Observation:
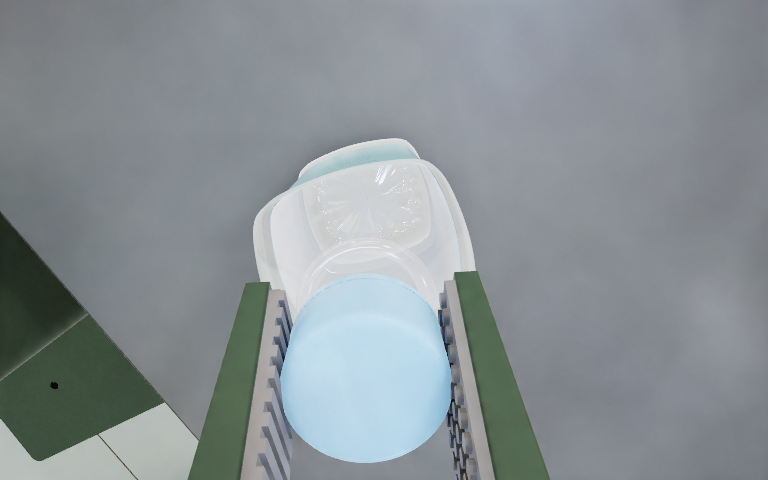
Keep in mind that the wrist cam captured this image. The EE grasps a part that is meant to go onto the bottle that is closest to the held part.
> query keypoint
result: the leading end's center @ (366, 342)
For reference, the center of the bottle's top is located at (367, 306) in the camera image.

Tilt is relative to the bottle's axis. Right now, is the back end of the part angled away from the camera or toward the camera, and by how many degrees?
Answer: Away from the camera, 3 degrees

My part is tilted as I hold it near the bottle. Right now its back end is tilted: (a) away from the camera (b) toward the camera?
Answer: a

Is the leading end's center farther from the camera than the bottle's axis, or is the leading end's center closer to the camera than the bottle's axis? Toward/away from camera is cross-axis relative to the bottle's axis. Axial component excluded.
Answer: Farther

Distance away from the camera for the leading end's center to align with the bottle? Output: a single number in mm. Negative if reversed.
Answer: -2.3
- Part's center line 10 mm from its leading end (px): (366, 367)
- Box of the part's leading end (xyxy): [291, 272, 440, 405]
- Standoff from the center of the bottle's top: 13.9 mm
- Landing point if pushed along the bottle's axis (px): (366, 316)
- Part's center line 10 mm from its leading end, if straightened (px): (366, 365)
